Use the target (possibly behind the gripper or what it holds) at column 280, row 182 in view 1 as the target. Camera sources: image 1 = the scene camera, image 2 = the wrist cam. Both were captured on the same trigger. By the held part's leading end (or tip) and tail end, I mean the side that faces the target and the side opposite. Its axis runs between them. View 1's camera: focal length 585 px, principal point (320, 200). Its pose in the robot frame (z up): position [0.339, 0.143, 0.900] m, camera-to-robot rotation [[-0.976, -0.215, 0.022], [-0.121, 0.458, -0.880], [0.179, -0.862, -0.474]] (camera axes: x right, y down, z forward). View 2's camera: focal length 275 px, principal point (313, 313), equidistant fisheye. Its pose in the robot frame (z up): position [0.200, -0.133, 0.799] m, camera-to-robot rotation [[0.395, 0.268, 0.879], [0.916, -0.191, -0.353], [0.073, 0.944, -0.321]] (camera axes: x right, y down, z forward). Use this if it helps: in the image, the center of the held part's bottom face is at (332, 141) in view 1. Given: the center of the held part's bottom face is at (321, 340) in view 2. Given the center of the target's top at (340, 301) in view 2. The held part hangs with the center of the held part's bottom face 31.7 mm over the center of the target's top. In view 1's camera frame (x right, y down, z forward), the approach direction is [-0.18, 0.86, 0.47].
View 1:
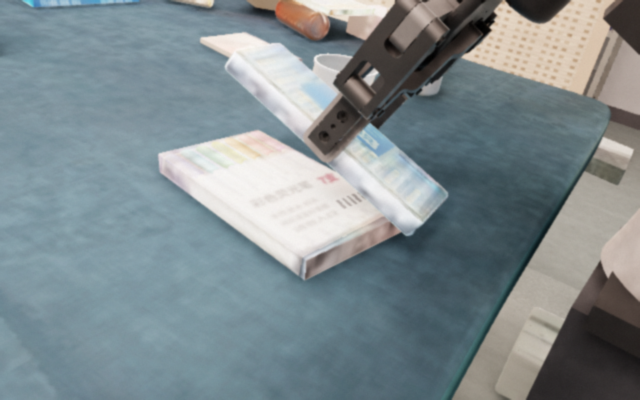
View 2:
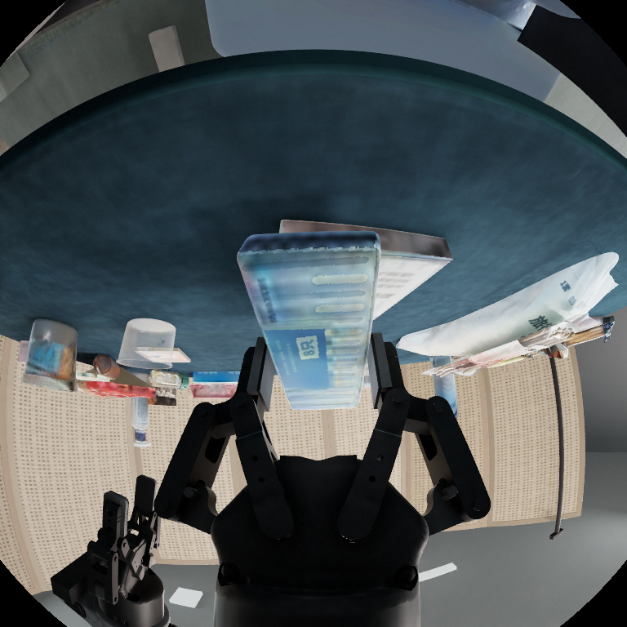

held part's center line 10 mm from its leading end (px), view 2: (321, 354)
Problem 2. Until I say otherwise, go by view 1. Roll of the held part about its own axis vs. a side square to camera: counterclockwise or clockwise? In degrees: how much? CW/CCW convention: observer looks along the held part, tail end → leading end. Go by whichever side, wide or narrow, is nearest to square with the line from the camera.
clockwise, 11°
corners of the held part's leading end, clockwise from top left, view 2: (245, 233), (379, 225), (359, 392), (292, 395)
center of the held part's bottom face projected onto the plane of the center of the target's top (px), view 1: (323, 186)
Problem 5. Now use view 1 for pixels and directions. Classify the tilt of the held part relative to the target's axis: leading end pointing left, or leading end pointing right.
left
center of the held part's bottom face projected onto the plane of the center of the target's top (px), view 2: (317, 290)
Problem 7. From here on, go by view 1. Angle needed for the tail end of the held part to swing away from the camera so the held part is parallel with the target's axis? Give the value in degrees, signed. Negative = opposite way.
7
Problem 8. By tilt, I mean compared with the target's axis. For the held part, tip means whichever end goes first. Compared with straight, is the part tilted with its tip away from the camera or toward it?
It's tilted with its tip away from the camera.
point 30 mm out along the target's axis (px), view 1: (287, 138)
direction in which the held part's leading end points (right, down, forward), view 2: [0.00, -0.74, 0.67]
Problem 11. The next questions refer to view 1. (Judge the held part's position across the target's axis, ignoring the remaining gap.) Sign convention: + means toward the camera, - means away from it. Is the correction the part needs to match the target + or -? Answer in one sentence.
The correction is +.
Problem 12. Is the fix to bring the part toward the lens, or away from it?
Toward the lens, 5.0 mm.
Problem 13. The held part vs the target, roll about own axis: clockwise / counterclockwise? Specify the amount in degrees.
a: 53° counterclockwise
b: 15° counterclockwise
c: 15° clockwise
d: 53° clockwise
b
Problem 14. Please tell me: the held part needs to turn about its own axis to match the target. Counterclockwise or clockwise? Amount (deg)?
clockwise, 15°
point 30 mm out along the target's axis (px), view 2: (345, 343)
